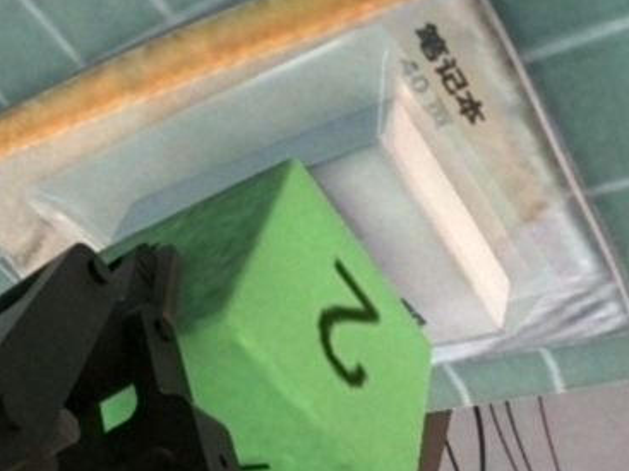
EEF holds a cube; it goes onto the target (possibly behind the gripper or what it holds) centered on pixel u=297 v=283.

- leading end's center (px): (258, 299)
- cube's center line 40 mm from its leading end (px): (220, 398)
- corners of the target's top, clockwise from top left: (88, 239), (383, 125), (527, 333), (241, 386)
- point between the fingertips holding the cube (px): (225, 379)
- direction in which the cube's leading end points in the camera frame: [0.20, -0.61, 0.77]
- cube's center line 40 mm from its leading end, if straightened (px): (210, 419)
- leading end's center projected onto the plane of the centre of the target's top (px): (274, 260)

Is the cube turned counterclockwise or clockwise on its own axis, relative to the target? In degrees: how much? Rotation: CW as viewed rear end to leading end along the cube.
clockwise, 1°

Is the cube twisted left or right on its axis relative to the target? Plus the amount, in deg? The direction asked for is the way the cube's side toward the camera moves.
right, 1°

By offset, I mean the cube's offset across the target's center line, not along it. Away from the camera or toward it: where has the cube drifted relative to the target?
Toward it

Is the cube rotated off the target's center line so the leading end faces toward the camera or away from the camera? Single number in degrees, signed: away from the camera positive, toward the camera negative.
14

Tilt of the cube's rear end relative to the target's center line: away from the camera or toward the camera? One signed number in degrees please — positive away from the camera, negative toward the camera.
-14

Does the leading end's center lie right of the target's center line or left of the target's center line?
left

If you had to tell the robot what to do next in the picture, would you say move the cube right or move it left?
I'd say move it right.
